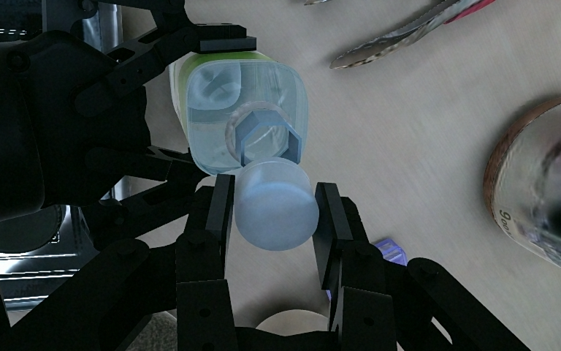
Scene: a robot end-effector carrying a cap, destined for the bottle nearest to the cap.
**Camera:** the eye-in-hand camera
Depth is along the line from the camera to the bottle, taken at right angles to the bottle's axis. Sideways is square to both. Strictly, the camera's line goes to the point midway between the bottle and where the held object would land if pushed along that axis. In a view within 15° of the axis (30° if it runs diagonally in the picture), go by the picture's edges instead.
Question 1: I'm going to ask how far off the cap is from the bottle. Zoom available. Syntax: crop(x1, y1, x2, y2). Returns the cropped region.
crop(170, 70, 370, 270)
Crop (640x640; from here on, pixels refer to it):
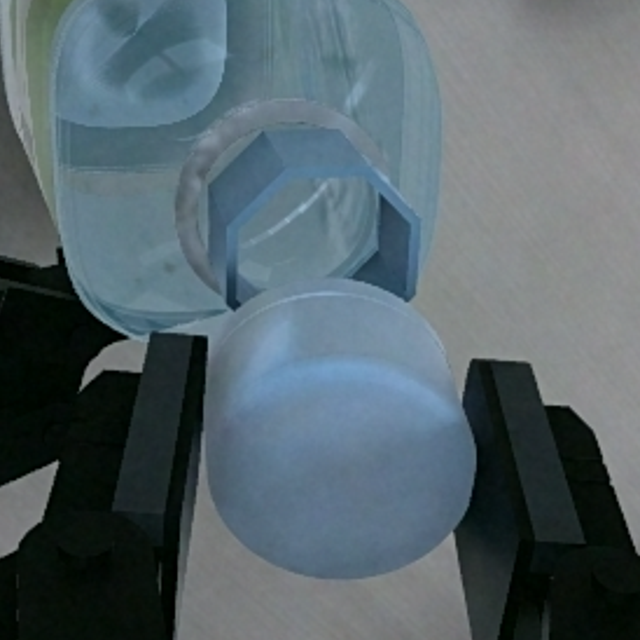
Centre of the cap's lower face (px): (326, 387)
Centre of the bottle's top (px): (323, 262)
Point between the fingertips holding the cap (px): (333, 439)
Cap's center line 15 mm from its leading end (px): (327, 455)
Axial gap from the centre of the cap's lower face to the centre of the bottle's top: 9 mm
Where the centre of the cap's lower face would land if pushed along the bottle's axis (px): (312, 357)
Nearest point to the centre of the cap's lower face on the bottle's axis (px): (338, 288)
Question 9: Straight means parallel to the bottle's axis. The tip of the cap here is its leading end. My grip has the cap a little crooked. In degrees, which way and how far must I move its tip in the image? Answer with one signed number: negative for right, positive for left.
12.5°
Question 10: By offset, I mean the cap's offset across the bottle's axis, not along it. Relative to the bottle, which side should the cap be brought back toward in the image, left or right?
Right
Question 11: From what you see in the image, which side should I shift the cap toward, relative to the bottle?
The right
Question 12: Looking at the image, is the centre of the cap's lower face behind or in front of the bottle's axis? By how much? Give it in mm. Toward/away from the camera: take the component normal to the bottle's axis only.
Behind, 12 mm
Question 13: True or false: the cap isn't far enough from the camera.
False
